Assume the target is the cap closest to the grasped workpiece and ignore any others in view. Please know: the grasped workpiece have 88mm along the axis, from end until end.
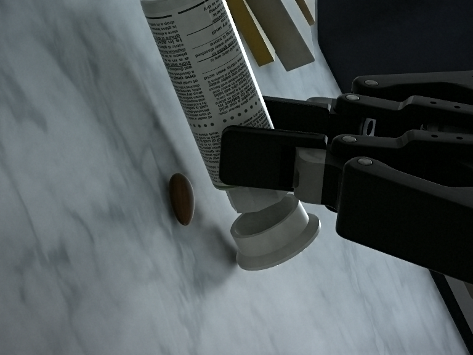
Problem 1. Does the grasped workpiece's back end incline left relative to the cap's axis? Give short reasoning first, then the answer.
Leading end at (261, 197)
50 mm back along its center line: (214, 79)
If it were straight, that would be at (201, 85)
The difference has a component of 14.9 px right
At about 2.75 px/mm, that's 14.9 / 2.75 = 5.4 mm
Its back end leans asin(5.4 / 50) = 6° that way, so its leading end points left
Answer: No
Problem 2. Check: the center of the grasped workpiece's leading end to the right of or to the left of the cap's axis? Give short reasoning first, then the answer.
Leading end at (261, 197), cap at (264, 215)
Gap along the axis ≈ 7.2 mm
Pushed straight in, it lands at (269, 213)
Its miss has a component of 5.8 px right
Scale that way ≈ 2.66 px/mm
Offset = 5.8 / 2.66 = 2.2 mm
Answer: Right
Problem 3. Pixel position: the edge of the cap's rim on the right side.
(293, 199)
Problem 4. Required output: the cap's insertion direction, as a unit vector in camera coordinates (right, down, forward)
[0.44, 0.82, 0.37]
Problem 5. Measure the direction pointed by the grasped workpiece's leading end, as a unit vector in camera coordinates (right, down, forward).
[0.34, 0.86, 0.37]
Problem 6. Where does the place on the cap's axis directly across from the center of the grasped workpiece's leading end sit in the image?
(255, 200)
